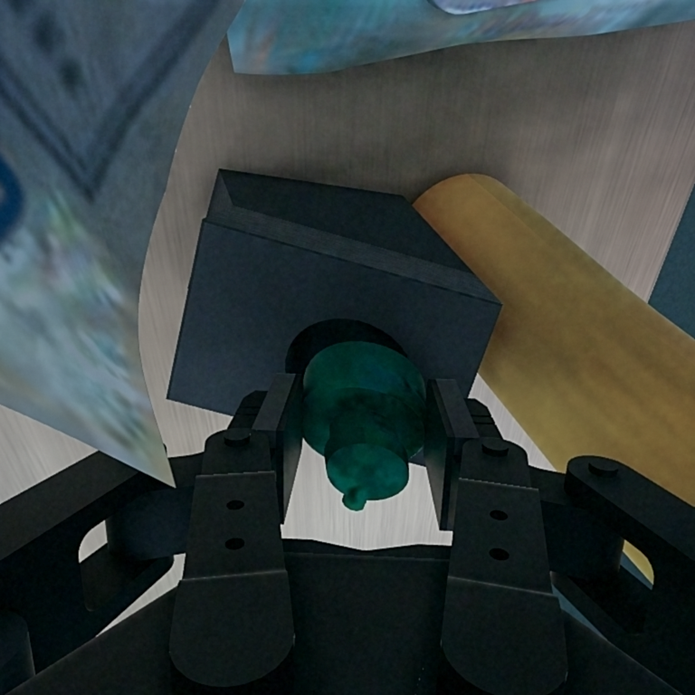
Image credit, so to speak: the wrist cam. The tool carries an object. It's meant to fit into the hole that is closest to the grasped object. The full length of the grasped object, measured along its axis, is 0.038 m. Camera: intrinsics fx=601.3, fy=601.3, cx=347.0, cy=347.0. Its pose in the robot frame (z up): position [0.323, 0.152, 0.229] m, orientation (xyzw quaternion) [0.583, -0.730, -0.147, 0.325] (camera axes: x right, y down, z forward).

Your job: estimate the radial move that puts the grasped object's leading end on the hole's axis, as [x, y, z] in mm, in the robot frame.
[2.4, 3.8, -2.1]
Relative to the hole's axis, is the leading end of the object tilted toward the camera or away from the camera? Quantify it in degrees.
12.9° toward
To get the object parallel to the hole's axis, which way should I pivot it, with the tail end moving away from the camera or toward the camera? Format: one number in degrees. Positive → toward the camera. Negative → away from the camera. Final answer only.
+12.9
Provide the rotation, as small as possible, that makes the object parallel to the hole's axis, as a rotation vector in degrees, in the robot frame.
[1, 12, -4]
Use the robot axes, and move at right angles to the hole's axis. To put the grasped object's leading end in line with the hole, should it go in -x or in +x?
+x
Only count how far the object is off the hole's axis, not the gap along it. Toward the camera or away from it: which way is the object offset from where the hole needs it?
Away
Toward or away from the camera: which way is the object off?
Away from the camera
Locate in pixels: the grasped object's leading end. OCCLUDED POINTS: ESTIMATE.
x=364, y=385
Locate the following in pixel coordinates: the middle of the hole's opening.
x=349, y=372
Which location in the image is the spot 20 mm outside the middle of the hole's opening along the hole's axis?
x=348, y=398
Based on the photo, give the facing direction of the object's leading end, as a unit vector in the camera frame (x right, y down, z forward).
[0.01, -0.52, 0.86]
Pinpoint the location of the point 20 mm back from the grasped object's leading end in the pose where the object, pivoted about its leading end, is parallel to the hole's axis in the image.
x=365, y=415
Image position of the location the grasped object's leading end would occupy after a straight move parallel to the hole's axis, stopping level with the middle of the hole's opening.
x=364, y=378
